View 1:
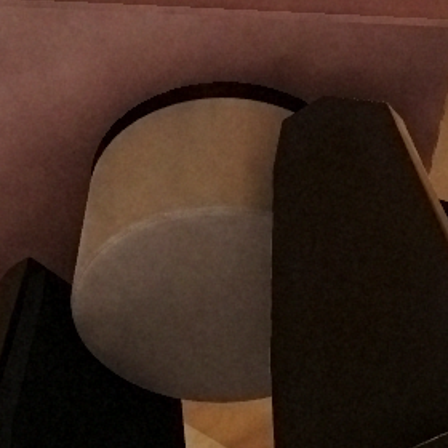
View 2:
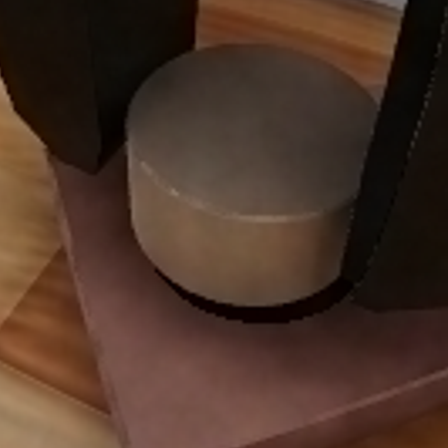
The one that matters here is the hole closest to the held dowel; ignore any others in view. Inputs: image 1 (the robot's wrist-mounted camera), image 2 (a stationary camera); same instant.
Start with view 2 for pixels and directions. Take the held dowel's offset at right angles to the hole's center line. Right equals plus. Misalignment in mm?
-1 mm
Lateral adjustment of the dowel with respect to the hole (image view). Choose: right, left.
Right
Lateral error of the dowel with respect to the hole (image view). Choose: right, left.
Left
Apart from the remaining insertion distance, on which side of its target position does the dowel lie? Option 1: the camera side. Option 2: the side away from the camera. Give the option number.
1
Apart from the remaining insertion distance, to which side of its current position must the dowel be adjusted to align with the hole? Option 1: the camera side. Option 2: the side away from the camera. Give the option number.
2
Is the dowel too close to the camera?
Yes.
